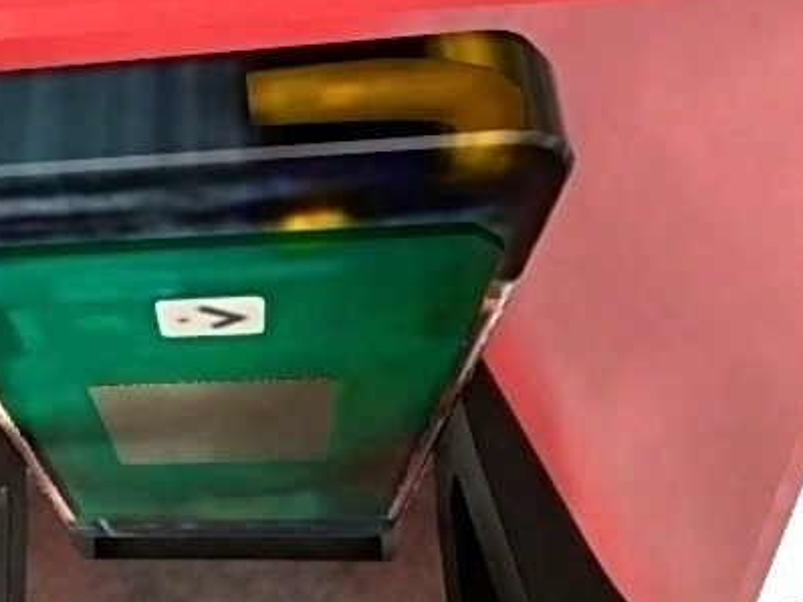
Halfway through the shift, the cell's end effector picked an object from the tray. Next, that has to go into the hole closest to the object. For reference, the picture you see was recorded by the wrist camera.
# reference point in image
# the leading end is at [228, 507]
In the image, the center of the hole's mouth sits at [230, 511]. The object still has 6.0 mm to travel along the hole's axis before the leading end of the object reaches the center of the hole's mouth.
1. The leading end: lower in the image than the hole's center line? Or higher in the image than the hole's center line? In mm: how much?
Lower, 0.6 mm

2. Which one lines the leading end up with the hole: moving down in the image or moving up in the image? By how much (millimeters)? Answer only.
Up, 0.6 mm

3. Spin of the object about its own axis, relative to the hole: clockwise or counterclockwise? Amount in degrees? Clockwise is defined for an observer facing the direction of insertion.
0 deg

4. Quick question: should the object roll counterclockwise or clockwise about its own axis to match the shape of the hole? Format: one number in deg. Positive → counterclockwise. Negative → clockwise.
0

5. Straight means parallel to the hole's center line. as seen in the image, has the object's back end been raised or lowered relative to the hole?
it's been raised.

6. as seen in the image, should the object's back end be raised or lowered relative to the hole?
it should be lowered.

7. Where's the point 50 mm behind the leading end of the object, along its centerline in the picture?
[217, 404]

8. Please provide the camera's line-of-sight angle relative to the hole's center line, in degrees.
12 deg

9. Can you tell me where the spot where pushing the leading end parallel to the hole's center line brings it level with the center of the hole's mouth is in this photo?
[229, 514]
